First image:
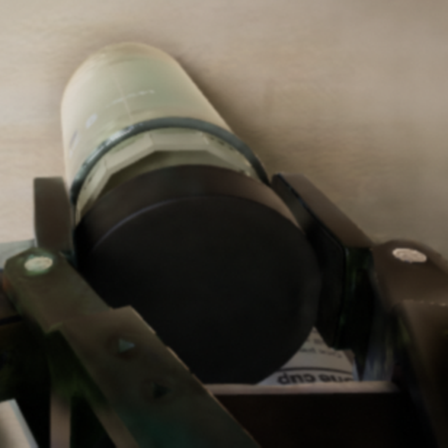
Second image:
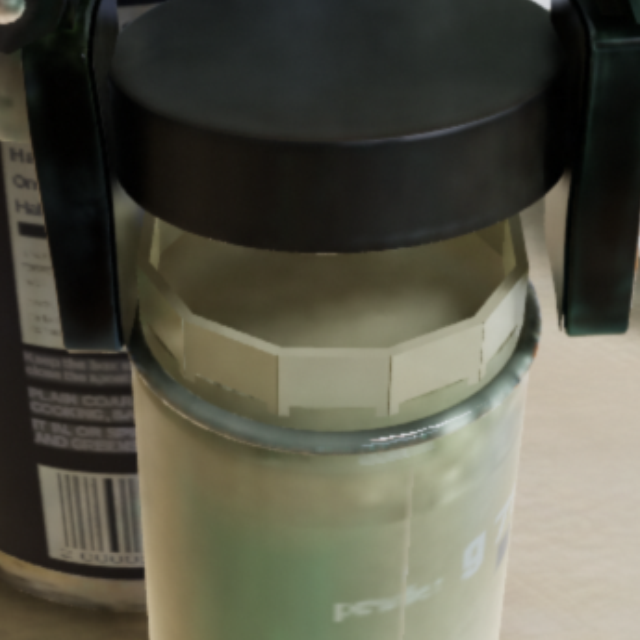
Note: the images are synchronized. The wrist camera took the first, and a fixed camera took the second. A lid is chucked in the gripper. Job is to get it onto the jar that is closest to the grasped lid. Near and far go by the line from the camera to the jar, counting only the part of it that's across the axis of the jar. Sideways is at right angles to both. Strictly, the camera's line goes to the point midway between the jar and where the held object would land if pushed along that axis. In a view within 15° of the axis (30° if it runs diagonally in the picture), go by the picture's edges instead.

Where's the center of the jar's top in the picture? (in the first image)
(178, 235)

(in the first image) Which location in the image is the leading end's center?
(181, 270)

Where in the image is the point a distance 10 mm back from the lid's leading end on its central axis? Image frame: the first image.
(192, 300)

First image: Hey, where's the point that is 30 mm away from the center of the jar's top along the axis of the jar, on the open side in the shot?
(207, 311)

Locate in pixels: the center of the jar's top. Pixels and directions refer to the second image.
(330, 234)

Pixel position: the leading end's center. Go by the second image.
(342, 143)

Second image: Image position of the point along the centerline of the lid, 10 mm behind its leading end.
(339, 58)

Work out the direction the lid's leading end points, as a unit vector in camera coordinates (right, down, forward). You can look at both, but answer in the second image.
[0.03, 0.88, 0.46]

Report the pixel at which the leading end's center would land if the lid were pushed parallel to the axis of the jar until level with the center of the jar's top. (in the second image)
(340, 221)

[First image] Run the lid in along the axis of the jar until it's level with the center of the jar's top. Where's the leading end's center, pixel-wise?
(172, 246)

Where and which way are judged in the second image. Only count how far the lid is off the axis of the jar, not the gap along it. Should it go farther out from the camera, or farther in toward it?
Farther in toward the camera, 2.7 mm.

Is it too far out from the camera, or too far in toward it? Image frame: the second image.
Too far out from the camera, 2.7 mm.

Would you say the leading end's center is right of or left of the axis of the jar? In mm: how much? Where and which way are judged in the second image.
1.0 mm right

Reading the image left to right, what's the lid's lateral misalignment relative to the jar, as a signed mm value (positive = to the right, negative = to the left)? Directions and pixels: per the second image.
+1.0 mm

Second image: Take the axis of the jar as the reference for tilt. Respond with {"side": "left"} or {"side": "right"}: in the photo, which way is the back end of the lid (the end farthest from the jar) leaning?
{"side": "left"}

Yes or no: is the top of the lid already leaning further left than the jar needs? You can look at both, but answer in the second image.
yes

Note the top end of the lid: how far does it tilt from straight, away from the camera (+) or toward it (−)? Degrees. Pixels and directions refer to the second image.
6°

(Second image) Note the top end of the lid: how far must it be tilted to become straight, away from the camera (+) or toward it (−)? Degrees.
-6°
